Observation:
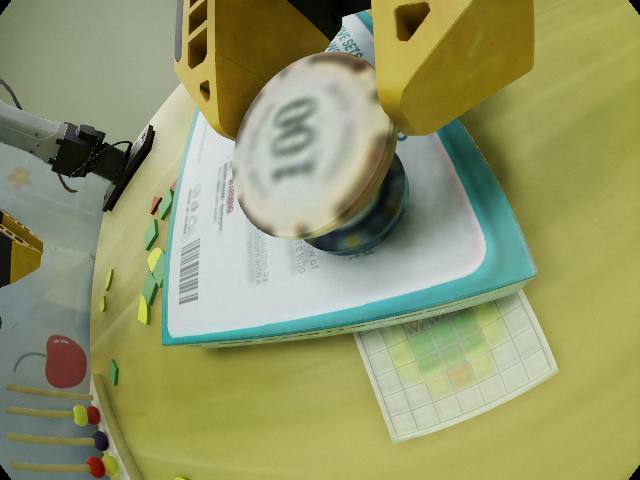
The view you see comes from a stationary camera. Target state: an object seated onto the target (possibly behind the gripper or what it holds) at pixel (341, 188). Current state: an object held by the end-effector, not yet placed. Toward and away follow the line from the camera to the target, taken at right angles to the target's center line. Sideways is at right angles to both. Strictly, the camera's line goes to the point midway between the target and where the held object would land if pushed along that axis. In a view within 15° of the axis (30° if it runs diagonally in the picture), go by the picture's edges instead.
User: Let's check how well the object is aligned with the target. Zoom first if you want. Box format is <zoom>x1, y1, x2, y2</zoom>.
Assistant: <zoom>100, 10, 460, 370</zoom>
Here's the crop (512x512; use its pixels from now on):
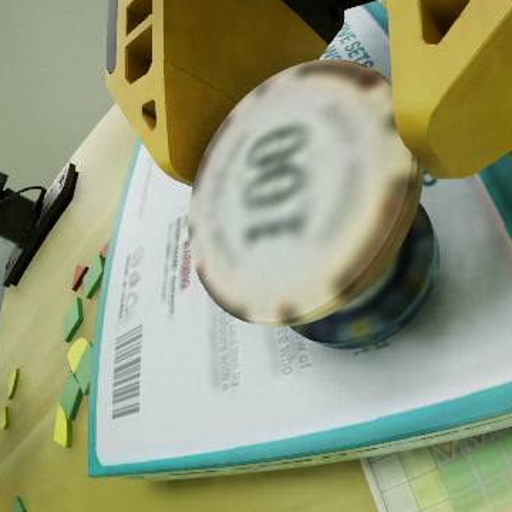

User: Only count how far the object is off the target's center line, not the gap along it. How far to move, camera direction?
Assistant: 9.5 mm away from the camera.

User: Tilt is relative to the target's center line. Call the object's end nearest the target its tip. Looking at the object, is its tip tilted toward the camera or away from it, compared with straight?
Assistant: away

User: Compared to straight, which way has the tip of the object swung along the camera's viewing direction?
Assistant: Away from the camera

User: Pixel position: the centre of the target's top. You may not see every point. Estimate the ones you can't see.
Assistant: (344, 254)

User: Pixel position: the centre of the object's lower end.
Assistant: (290, 186)

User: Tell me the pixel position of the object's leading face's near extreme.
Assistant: (386, 270)

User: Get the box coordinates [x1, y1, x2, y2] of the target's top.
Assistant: [270, 179, 432, 342]

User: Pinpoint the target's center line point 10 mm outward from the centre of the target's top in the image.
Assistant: (320, 231)

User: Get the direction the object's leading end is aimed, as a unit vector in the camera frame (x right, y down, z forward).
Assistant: [0.58, 0.05, 0.81]

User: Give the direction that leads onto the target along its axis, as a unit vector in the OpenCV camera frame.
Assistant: [0.52, 0.29, 0.80]

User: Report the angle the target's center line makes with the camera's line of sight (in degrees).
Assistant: 40

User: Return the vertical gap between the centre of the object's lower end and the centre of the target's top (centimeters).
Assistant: 3.06

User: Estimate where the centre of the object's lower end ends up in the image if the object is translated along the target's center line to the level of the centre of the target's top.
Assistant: (376, 272)
